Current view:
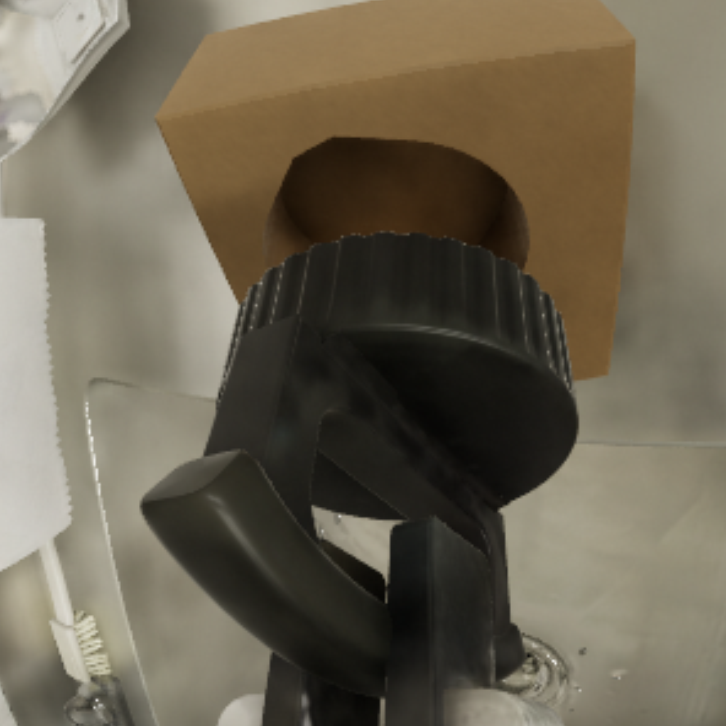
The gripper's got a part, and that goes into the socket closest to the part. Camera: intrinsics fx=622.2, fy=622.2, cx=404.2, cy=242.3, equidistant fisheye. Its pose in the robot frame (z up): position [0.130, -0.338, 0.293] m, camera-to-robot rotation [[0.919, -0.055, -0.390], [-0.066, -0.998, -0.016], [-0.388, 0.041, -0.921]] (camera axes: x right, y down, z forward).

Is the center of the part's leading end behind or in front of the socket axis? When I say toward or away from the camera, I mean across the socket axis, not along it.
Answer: in front

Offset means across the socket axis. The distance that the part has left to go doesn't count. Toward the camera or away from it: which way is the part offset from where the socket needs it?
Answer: Toward

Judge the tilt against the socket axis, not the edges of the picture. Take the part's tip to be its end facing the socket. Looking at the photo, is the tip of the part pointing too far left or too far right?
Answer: It's pointing too far right.

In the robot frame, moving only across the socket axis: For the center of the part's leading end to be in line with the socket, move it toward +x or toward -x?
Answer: -x

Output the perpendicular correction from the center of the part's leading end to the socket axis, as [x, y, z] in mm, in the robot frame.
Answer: [-2.1, -7.3, -5.7]

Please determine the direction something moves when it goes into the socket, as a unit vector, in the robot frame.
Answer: [-0.29, 0.64, -0.71]

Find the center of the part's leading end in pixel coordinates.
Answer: (399, 359)

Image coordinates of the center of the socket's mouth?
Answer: (397, 255)

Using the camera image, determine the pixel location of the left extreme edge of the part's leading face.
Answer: (238, 354)

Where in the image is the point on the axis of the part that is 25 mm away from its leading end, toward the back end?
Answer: (393, 464)

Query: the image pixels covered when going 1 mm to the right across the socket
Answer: 3.7

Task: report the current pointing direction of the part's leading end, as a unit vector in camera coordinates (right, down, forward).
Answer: [0.04, -0.64, 0.77]

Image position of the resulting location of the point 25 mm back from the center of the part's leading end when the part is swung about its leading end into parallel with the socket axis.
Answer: (403, 464)

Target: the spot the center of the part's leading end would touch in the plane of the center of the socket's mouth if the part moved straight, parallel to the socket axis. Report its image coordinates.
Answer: (394, 227)
